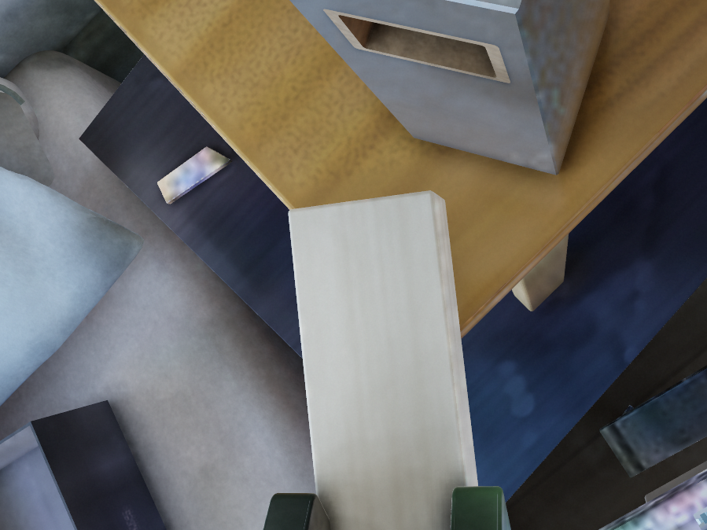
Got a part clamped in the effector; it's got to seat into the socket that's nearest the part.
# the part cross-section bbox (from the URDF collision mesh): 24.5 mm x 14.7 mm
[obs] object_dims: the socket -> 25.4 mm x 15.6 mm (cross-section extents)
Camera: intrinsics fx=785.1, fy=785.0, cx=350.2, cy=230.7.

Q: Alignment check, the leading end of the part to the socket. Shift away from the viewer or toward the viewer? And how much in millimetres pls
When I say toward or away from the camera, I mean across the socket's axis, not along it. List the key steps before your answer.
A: Leading end at (368, 203), socket at (419, 47)
Gap along the axis ≈ 27.7 mm
Pushed straight in, it lands at (418, 51)
Its miss has a component of 4.0 px away from the viewer
Scale that way ≈ 1.67 px/mm
Offset = 4.0 / 1.67 = 2.4 mm
Final answer: 2.4 mm toward

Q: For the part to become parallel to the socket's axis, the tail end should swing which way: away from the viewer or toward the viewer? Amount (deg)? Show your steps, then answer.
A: If it were straight, the part would be seen about 86° from end-on
It's seen about 84° from end-on
Its tail end leans 86 - 84 = 2° toward the viewer, so its leading end points away from the viewer
Final answer: 2° away

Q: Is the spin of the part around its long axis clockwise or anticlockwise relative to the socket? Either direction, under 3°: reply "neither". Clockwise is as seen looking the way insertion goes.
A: Clockwise

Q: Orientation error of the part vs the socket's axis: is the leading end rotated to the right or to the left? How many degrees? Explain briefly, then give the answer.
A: Leading end at (368, 203)
50 mm back along its center line: (400, 502)
If it were straight, that would be at (276, 485)
The difference has a component of 122.4 px to the right
At about 5.99 px/mm, that's 122.4 / 5.99 = 20.4 mm
Its tail end leans asin(20.4 / 50) = 24° that way, so its leading end points to the left
Final answer: 24° left

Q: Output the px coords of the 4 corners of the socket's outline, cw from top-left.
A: (336, 14), (484, 46), (497, 78), (363, 48)

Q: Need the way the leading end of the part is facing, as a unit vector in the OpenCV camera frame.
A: [-0.11, -0.99, 0.08]

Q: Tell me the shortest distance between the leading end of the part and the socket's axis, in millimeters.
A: 2.4
